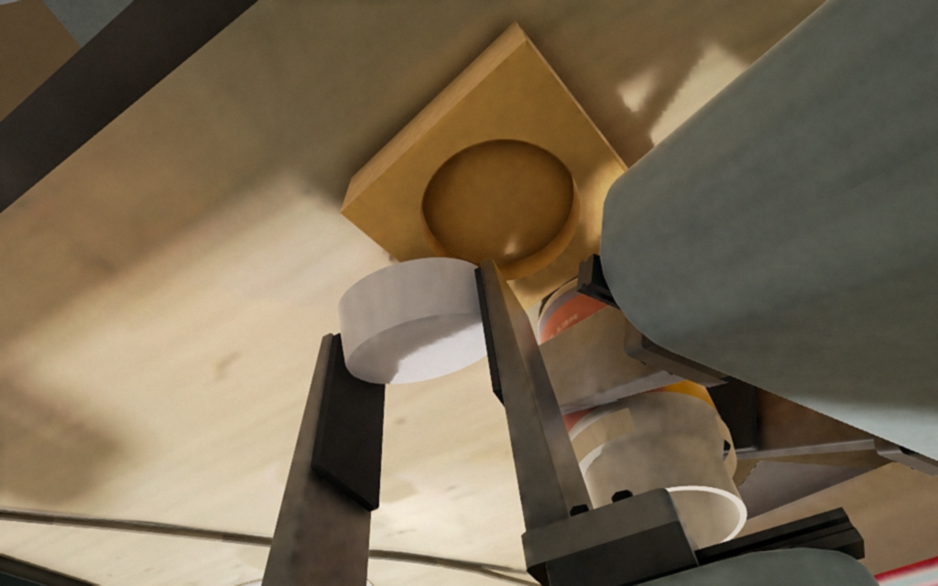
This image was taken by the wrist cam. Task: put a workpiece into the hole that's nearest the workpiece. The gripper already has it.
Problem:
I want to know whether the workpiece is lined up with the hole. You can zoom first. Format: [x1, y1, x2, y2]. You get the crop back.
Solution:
[220, 30, 710, 520]
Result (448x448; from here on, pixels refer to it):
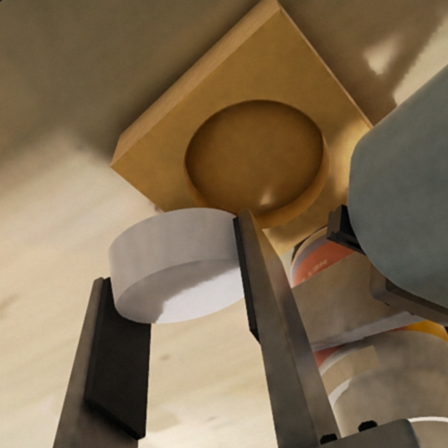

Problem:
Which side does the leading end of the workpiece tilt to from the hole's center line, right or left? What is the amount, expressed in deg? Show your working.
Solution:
Leading end at (178, 247)
10 mm back along its center line: (183, 271)
If it were straight, that would be at (177, 265)
The difference has a component of 5.9 px right
At about 2.75 px/mm, that's 5.9 / 2.75 = 2.1 mm
Its tail end leans asin(2.1 / 10) = 12° that way, so its leading end points left
=> Left, 12°

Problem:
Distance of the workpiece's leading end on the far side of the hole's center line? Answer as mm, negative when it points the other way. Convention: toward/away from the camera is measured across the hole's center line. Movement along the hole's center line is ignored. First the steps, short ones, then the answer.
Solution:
Leading end at (178, 247), hole at (256, 170)
Gap along the axis ≈ 15.7 mm
Pushed straight in, it lands at (180, 224)
Its miss has a component of 50.8 px away from the camera
Scale that way ≈ 2.19 px/mm
Offset = 50.8 / 2.19 = 23.2 mm
=> +23.2

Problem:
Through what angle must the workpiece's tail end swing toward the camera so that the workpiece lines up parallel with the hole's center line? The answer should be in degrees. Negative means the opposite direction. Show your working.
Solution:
Leading end at (178, 247)
10 mm back along its center line: (183, 271)
If it were straight, that would be at (177, 265)
The difference has a component of 8.5 px away from the camera
At about 2.11 px/mm, that's 8.5 / 2.11 = 4.0 mm
Its tail end leans asin(4.0 / 10) = 24° that way, so its leading end points toward the camera
=> +24

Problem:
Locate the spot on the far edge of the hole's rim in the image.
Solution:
(255, 229)

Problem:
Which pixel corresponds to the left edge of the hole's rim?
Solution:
(183, 172)

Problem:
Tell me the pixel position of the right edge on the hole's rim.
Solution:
(329, 168)

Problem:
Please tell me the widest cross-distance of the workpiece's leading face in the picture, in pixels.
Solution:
140 px

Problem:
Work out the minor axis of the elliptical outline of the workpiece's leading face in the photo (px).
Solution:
66 px

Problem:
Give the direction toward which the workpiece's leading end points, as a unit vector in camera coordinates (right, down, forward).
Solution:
[-0.25, -0.85, 0.46]

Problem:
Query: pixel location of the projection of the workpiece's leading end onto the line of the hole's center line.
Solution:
(260, 192)
